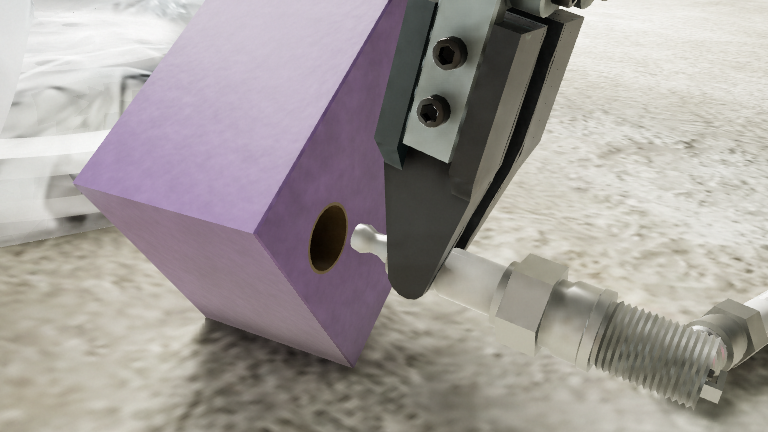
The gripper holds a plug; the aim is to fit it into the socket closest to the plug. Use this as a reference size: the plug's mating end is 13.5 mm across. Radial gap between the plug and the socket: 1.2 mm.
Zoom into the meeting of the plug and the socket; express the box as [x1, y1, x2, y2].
[150, 0, 570, 420]
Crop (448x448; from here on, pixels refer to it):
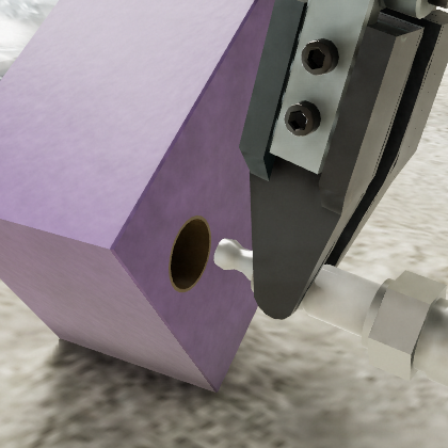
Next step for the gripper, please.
Swing the plug's tail end 6 degrees toward the top of the picture, pivoting on its leading end. Shift the plug 2.2 mm toward the bottom of the picture and 12.9 mm away from the viewer. Then guide it straight in.
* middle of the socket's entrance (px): (190, 254)
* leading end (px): (221, 251)
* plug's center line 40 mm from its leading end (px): (407, 324)
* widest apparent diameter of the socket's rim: 73 px
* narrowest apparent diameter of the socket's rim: 35 px
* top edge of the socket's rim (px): (200, 219)
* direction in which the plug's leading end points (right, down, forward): [-0.86, -0.32, 0.40]
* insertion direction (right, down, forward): [-0.88, -0.22, 0.43]
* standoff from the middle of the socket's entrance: 13.7 mm
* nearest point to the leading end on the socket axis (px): (245, 268)
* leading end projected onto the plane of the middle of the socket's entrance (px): (164, 236)
